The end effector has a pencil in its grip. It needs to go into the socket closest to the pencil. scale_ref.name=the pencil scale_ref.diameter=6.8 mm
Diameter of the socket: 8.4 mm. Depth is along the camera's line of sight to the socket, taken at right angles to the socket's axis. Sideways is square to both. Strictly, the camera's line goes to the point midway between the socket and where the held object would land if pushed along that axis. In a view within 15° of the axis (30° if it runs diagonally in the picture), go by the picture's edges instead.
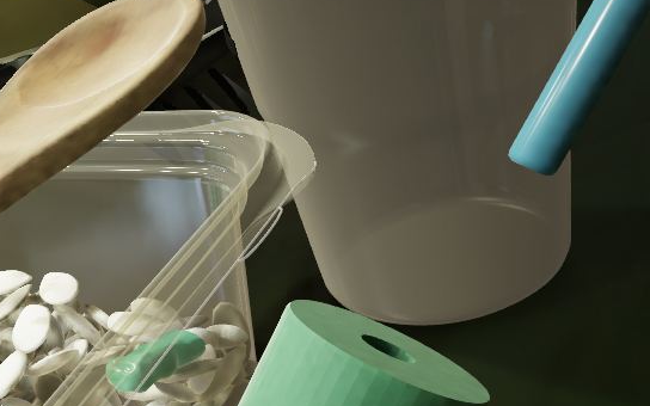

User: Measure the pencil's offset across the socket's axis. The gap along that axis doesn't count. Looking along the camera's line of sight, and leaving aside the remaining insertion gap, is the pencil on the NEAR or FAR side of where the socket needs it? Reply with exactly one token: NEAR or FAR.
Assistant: FAR

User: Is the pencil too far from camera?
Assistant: Yes

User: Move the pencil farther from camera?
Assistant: No

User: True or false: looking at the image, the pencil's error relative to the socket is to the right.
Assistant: True

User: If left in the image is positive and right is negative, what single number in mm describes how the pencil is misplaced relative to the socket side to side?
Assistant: -5.3 mm

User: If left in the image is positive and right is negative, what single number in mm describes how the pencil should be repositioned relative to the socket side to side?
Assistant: +5.3 mm
